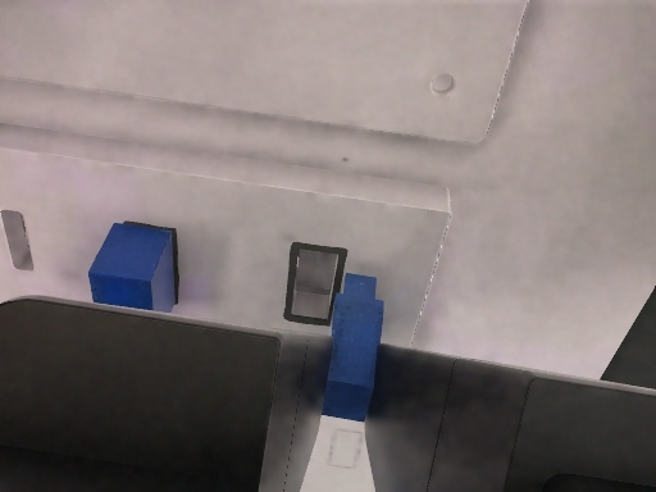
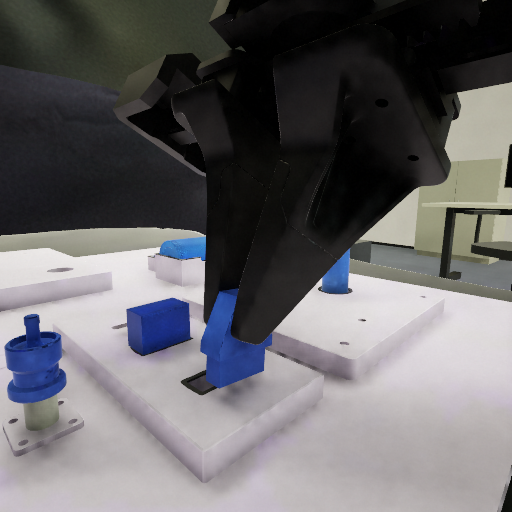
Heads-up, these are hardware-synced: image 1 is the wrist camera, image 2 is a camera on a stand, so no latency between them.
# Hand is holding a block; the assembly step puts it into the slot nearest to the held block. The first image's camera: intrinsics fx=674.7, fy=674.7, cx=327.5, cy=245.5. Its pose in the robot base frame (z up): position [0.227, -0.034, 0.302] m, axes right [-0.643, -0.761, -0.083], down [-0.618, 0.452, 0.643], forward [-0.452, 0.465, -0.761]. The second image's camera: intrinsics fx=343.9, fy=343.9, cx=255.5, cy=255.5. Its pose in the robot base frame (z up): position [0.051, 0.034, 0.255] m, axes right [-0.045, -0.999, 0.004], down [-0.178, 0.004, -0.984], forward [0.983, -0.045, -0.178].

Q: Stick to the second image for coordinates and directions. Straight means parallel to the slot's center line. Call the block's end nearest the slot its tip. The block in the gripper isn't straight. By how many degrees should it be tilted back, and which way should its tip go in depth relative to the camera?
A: 4°, tip away from the camera
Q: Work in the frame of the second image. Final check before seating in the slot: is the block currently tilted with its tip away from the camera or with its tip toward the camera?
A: It is tilted with its tip 4° toward the camera.
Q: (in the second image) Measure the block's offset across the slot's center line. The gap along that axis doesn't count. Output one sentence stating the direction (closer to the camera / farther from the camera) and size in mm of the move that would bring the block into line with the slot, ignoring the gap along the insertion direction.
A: Move it 7.7 mm farther from the camera.
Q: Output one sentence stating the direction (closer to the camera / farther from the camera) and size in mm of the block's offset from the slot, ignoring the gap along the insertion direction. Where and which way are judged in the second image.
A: The block is 7.7 mm closer to the camera.
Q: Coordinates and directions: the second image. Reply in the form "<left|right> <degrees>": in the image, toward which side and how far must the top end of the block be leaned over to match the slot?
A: left 3
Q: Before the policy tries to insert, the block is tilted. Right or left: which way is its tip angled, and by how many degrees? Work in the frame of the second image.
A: Left, 3 degrees
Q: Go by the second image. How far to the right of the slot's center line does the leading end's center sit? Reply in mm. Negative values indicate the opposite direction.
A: 5.2
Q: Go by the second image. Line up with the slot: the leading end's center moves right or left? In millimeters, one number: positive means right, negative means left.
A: -5.2
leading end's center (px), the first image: [354, 308]
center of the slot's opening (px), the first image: [313, 286]
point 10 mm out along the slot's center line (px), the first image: [309, 320]
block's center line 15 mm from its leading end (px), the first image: [350, 358]
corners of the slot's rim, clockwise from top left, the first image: [298, 248], [339, 254], [327, 321], [290, 316]
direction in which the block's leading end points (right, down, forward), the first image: [0.08, -0.58, 0.81]
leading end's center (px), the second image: [235, 375]
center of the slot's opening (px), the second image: [219, 374]
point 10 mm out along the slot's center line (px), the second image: [219, 346]
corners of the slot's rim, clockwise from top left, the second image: [185, 381], [234, 359], [250, 368], [202, 392]
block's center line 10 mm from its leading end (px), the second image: [237, 344]
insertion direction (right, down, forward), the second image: [0.00, 0.98, 0.18]
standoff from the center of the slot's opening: 3.8 mm
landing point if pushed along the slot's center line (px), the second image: [236, 386]
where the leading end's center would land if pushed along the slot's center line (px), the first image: [355, 296]
